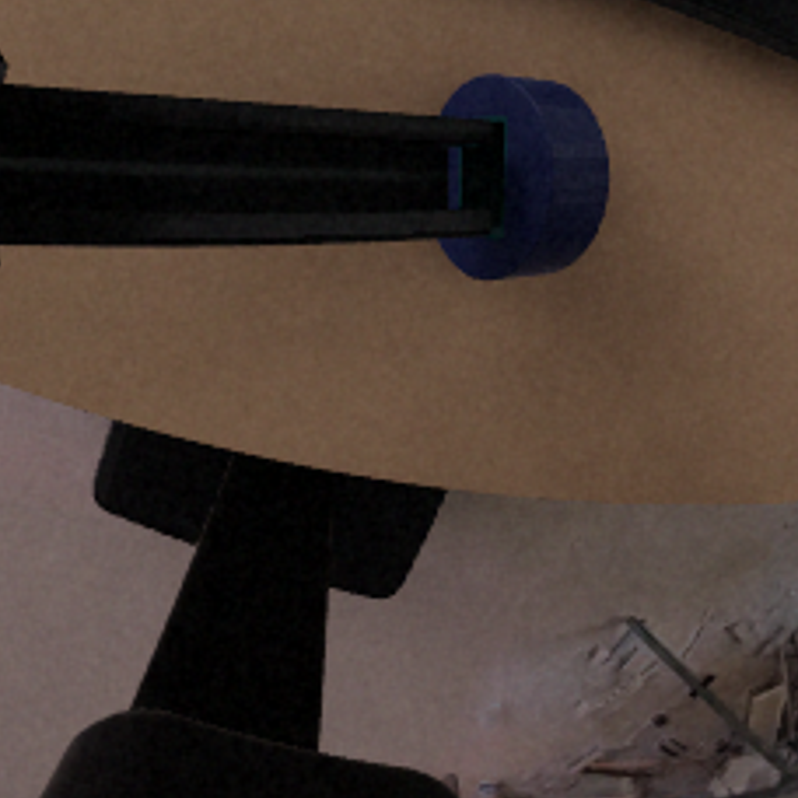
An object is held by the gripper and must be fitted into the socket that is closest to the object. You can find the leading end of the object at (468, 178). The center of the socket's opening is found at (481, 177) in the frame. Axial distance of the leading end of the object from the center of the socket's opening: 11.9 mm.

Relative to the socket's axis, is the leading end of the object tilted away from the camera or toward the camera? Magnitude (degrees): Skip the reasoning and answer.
Away, 4°
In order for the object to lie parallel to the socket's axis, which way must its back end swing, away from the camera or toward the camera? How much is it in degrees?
Away, 4°
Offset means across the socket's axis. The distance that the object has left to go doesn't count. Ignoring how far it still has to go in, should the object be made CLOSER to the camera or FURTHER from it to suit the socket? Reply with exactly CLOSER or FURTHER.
FURTHER
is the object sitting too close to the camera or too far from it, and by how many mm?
too close to the camera, 8 mm
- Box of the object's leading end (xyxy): [445, 119, 491, 236]
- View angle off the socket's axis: 51°
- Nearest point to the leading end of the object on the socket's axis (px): (455, 177)
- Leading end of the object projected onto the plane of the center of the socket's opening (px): (494, 178)
